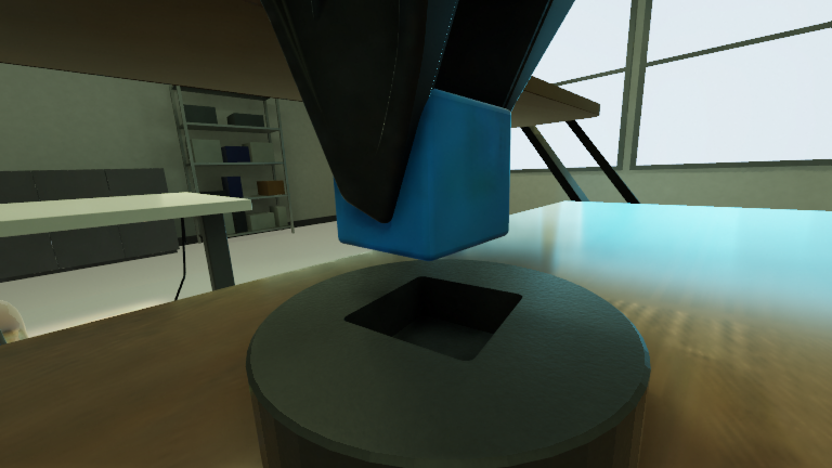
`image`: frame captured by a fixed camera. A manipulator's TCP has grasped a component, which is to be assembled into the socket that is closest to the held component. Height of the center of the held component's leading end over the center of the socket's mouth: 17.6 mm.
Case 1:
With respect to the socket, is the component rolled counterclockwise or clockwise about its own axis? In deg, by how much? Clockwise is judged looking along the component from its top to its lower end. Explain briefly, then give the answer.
Across its lower end, its midline runs from (384, 233) to (477, 247)
Matched to the socket, that would run from (378, 234) to (482, 245)
So it's rolled about 9° clockwise
=> 9° clockwise

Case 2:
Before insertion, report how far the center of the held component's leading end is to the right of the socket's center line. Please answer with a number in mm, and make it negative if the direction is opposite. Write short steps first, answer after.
Lower end at (424, 239), socket at (438, 306)
Gap along the axis ≈ 17.6 mm
Pushed straight in, it lands at (427, 309)
Its miss has a component of 10.8 px left
Scale that way ≈ 4.04 px/mm
Offset = 10.8 / 4.04 = 2.7 mm
=> -2.7

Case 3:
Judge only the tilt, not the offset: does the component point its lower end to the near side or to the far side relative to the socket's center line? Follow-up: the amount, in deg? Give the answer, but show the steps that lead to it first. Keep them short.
If it were straight, the component would be seen about 77° from end-on
It's seen about 78° from end-on
Its top leans 78 - 77 = 1° to the far side, so its lower end points to the near side
=> 1° to the near side

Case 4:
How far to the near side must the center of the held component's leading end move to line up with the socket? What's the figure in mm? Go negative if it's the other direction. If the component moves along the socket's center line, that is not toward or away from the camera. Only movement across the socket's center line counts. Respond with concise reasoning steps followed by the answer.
Lower end at (424, 239), socket at (438, 306)
Gap along the axis ≈ 17.6 mm
Pushed straight in, it lands at (427, 309)
Its miss has a component of 2.8 px to the near side
Scale that way ≈ 1.76 px/mm
Offset = 2.8 / 1.76 = 1.6 mm
=> -1.6
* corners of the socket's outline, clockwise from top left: (340, 319), (420, 275), (524, 295), (470, 363)
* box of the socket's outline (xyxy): [340, 275, 524, 363]
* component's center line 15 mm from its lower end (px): (422, 174)
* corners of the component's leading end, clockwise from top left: (335, 243), (421, 225), (511, 235), (430, 264)
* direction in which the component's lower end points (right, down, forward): [0.03, 0.98, 0.19]
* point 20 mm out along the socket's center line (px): (435, 228)
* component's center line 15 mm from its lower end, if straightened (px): (422, 174)
